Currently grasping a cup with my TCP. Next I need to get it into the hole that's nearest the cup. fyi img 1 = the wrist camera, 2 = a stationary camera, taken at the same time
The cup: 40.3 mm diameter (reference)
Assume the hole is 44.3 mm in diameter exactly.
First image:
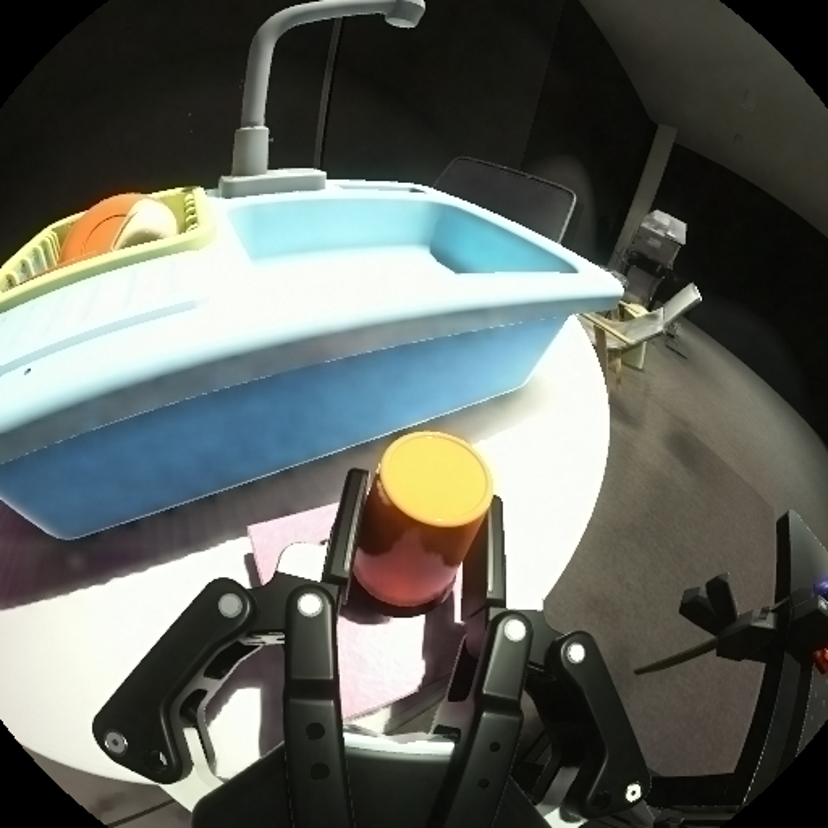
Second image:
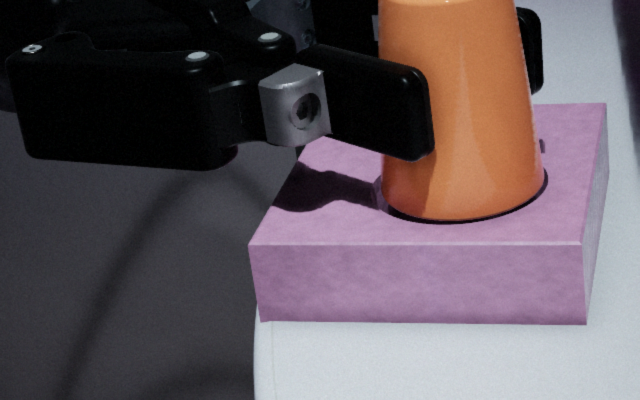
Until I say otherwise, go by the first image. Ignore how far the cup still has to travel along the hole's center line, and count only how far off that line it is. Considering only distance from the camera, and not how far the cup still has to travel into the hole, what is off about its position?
It is too far from the camera
